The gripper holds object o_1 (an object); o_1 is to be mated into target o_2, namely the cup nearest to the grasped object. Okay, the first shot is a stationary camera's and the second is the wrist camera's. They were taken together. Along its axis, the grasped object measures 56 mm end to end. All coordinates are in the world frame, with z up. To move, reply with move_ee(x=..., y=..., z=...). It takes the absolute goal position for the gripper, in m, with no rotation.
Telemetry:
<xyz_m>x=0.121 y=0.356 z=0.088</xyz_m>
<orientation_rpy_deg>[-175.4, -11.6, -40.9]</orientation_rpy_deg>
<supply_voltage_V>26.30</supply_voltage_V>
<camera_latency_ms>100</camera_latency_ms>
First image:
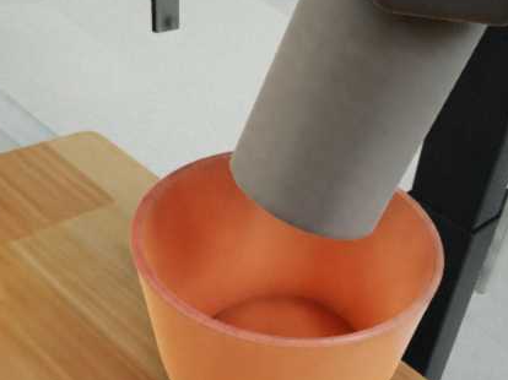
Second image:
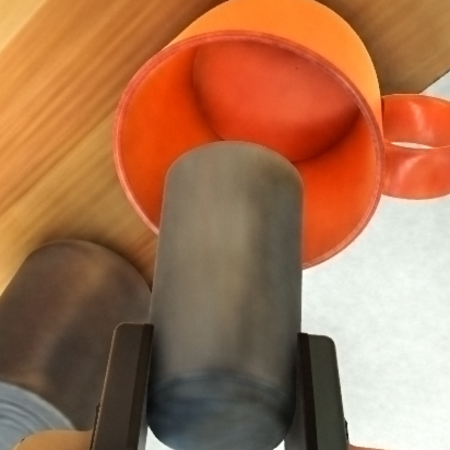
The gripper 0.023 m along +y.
move_ee(x=0.121, y=0.379, z=0.088)

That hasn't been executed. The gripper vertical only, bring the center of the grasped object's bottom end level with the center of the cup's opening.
move_ee(x=0.121, y=0.356, z=0.079)
